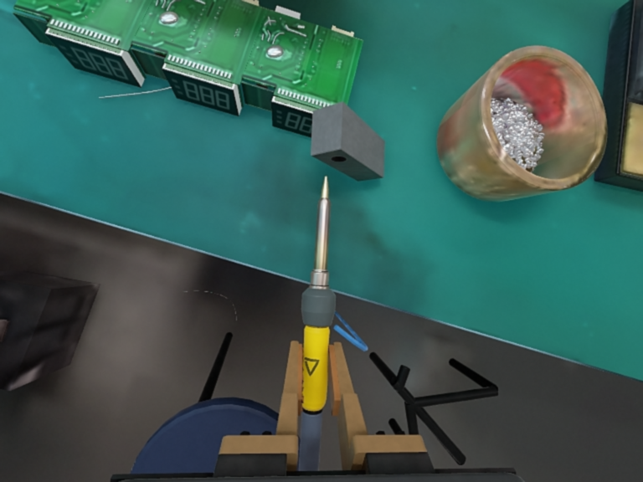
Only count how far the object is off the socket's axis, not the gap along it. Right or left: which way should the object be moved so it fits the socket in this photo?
right
